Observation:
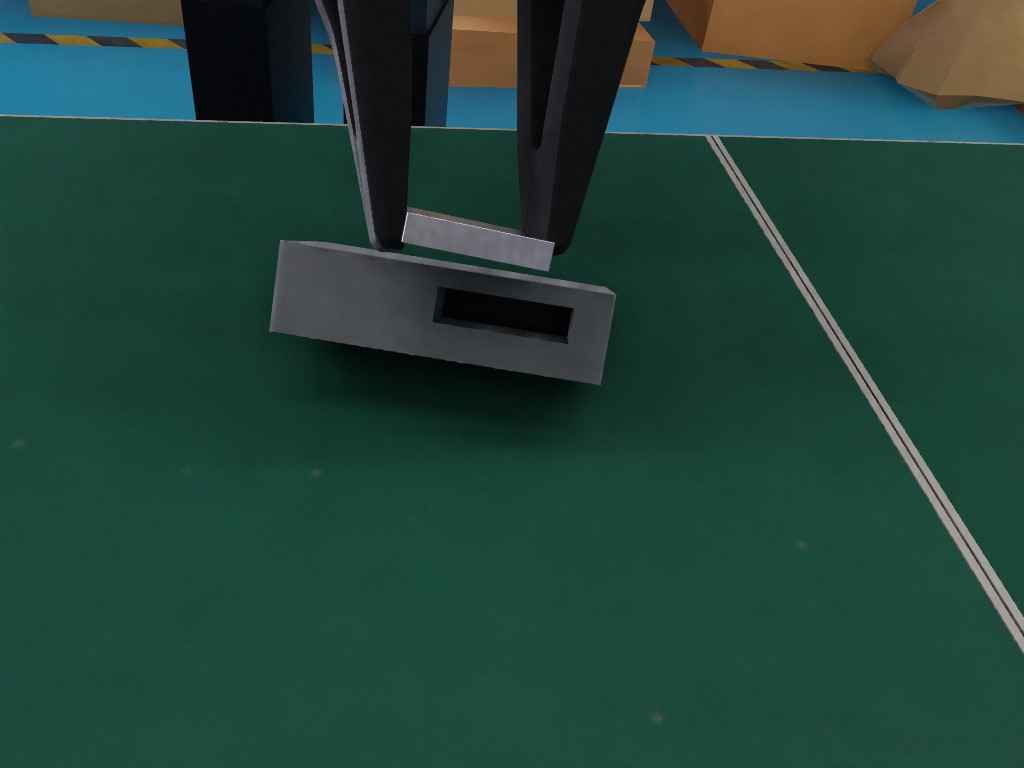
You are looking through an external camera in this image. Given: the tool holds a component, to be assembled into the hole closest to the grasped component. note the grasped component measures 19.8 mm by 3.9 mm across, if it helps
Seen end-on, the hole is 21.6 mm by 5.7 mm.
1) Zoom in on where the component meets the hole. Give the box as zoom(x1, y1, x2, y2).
zoom(270, 0, 710, 440)
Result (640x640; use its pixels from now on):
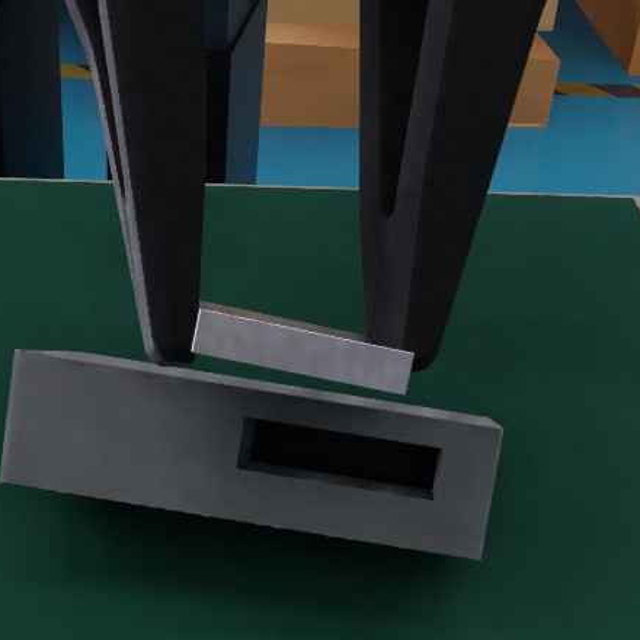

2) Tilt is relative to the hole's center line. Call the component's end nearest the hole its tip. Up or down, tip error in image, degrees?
Up 6°

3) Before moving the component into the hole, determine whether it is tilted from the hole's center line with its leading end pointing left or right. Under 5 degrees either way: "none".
left

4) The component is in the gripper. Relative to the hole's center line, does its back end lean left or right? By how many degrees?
right, 14 degrees

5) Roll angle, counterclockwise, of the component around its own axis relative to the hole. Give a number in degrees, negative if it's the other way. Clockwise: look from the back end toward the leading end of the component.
-3

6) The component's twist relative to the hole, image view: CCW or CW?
CW

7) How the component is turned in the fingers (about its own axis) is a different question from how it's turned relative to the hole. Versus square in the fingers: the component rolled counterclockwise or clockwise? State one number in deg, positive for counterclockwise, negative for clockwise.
-9

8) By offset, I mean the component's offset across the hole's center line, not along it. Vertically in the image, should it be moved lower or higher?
Lower
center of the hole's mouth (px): (339, 458)
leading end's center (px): (271, 335)
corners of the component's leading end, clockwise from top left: (180, 296), (368, 335), (360, 372), (172, 334)
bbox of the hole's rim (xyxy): [236, 416, 443, 500]
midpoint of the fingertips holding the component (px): (287, 367)
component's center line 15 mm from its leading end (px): (296, 348)
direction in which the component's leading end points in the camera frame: [-0.21, -0.24, 0.95]
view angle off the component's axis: 10 degrees

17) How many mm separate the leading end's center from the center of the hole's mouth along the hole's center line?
Hard to tell when looking along the axis: roughly 0 to 11 mm. A side view would settle it.
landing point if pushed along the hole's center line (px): (276, 336)
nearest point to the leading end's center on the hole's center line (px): (337, 461)
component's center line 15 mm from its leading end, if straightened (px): (255, 332)
